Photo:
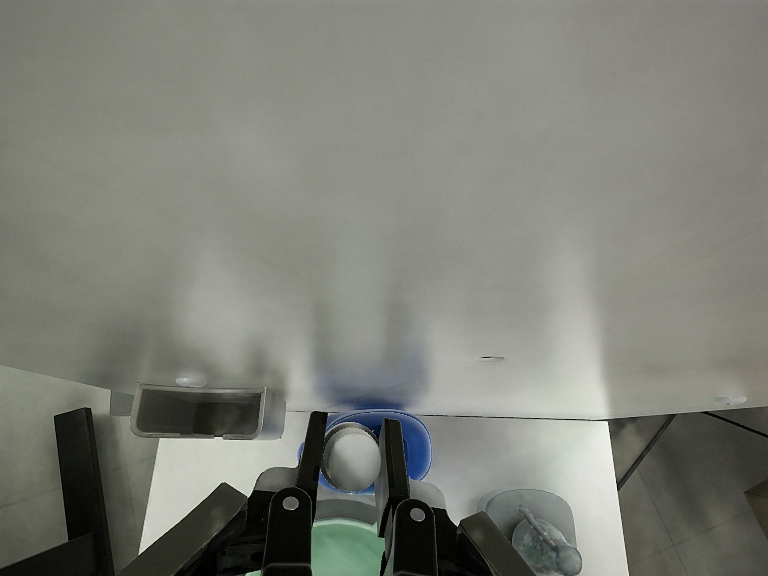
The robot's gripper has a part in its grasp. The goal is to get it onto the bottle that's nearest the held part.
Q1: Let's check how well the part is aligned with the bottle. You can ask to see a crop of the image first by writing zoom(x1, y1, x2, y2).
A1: zoom(280, 350, 500, 570)
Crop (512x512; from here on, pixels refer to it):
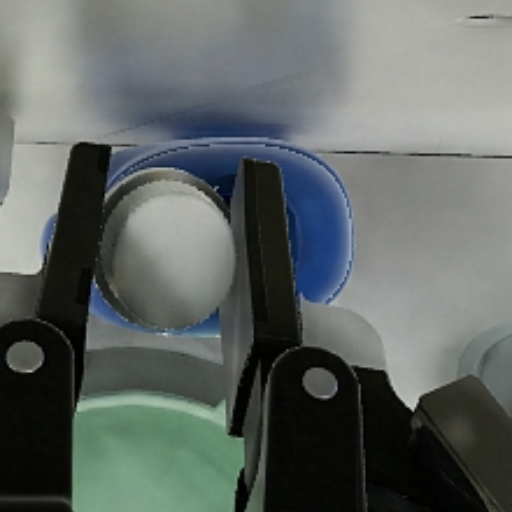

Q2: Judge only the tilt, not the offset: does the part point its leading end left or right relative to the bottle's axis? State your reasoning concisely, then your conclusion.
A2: Leading end at (160, 244)
20 mm back along its center line: (170, 255)
If it were straight, that would be at (163, 247)
The difference has a component of 8.0 px right
At about 6.51 px/mm, that's 8.0 / 6.51 = 1.2 mm
Its tail end leans asin(1.2 / 20) = 3° that way, so its leading end points left
Final answer: Left

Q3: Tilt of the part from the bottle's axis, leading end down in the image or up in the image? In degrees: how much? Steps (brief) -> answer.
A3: Leading end at (160, 244)
20 mm back along its center line: (170, 255)
If it were straight, that would be at (163, 247)
The difference has a component of 8.0 px down in the image
At about 6.95 px/mm, that's 8.0 / 6.95 = 1.2 mm
Its tail end leans asin(1.2 / 20) = 3° that way, so its leading end points up in the image
Final answer: Up, 3°
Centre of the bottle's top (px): (244, 240)
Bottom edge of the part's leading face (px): (157, 323)
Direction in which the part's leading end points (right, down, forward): [-0.16, 0.27, 0.95]
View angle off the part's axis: 7°

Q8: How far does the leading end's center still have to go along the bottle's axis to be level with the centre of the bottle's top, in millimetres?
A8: Hard to tell when looking along the axis: roughly 0 to 16 mm. A side view would settle it.
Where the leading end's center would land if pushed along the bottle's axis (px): (159, 243)
